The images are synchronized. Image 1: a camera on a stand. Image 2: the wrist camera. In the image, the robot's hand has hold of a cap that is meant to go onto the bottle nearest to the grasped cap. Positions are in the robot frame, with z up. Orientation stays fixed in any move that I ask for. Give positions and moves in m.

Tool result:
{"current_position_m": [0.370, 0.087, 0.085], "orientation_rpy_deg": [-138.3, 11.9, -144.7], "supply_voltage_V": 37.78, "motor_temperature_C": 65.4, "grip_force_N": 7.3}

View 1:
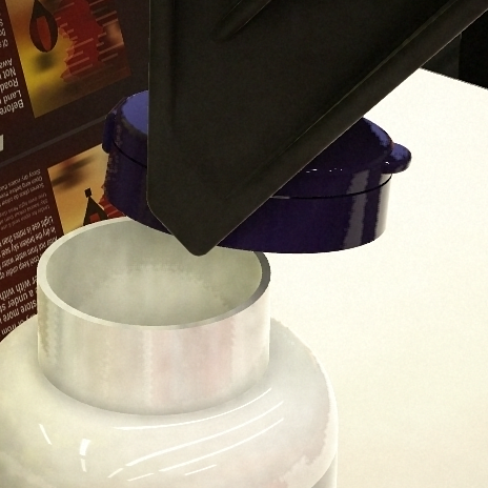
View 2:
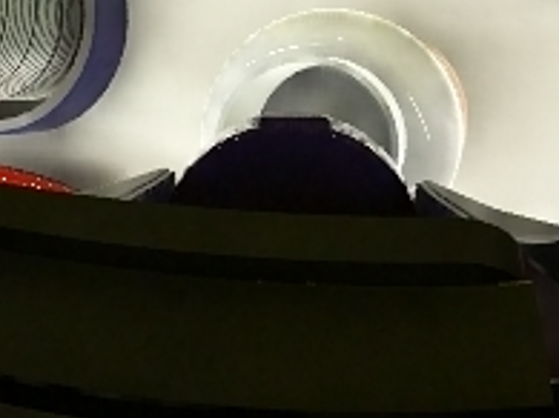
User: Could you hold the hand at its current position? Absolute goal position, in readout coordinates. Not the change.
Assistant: [0.370, 0.087, 0.085]
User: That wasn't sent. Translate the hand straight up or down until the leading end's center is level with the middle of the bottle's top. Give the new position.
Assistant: [0.370, 0.087, 0.071]
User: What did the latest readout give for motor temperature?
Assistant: 65.4 C
